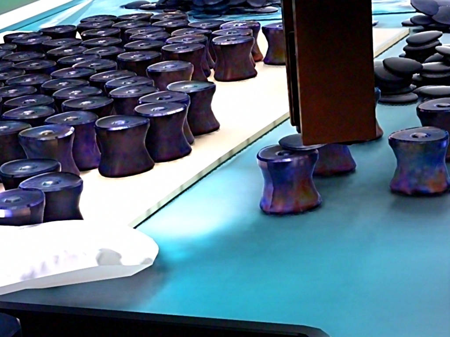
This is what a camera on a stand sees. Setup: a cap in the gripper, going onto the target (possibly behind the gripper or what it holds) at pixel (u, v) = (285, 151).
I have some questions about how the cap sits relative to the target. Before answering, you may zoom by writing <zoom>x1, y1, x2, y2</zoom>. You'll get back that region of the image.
<zoom>230, 80, 380, 230</zoom>
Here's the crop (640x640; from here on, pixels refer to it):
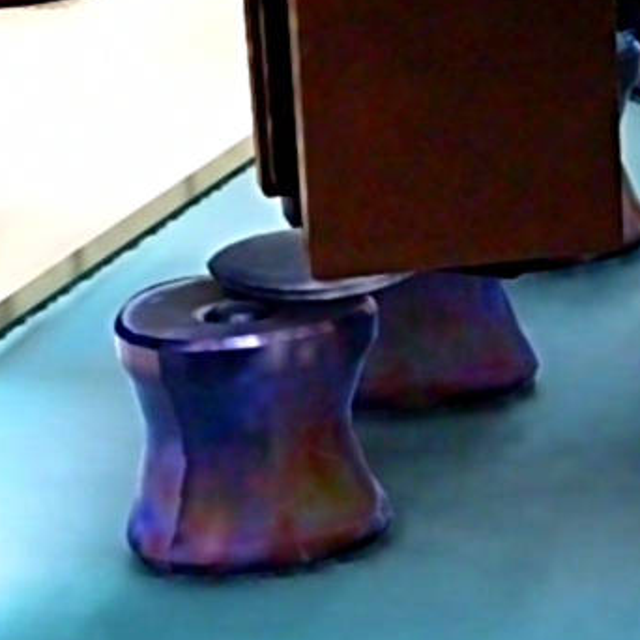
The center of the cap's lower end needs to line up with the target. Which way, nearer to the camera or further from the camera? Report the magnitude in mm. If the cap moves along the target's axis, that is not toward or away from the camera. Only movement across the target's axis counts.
nearer, 4 mm
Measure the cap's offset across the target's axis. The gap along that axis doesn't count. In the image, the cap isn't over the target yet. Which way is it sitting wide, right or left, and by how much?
Right, 8 mm
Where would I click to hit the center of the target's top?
[237, 305]
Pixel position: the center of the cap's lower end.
[323, 268]
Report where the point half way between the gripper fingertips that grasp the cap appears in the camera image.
[434, 207]
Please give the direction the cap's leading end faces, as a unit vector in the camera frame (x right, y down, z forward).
[0.11, 0.96, 0.27]
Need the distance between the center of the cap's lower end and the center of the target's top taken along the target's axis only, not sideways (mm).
2 mm
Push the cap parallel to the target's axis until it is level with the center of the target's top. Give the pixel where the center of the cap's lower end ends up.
[324, 289]
